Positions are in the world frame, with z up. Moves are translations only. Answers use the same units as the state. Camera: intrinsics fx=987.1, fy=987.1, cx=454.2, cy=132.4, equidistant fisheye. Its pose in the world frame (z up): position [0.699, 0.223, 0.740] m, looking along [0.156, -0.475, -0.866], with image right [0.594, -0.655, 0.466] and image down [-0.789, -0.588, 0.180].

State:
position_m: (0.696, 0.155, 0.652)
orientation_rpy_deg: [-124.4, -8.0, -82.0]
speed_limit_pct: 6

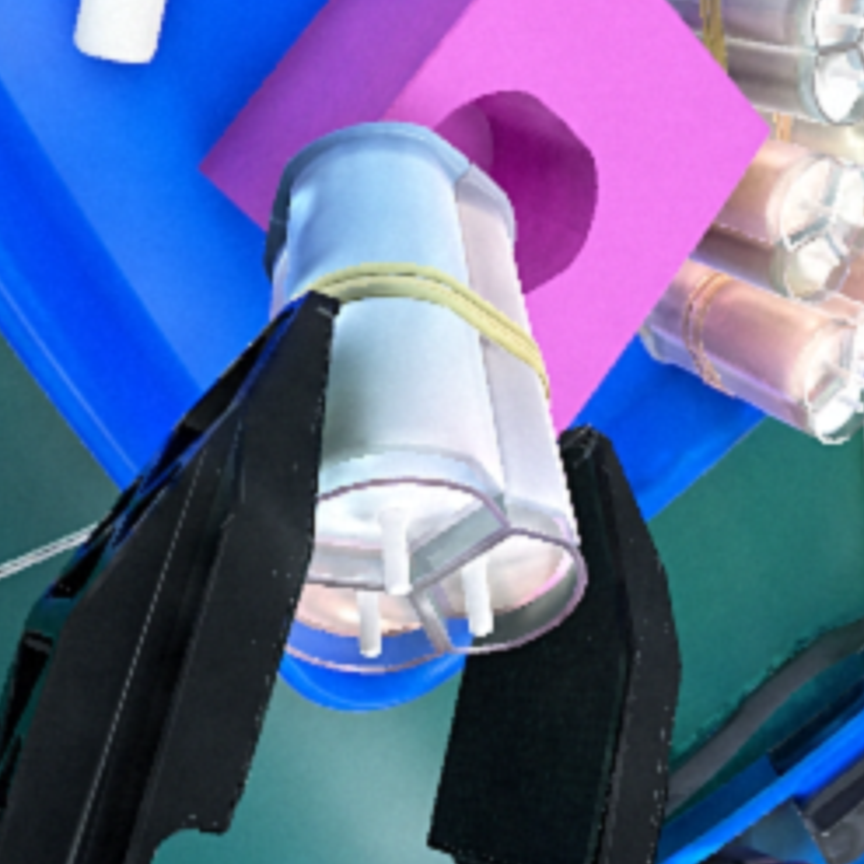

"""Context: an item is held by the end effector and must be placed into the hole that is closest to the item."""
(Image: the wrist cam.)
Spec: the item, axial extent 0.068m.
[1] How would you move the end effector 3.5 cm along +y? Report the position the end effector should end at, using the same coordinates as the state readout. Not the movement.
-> (0.696, 0.190, 0.652)
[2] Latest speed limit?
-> 6%
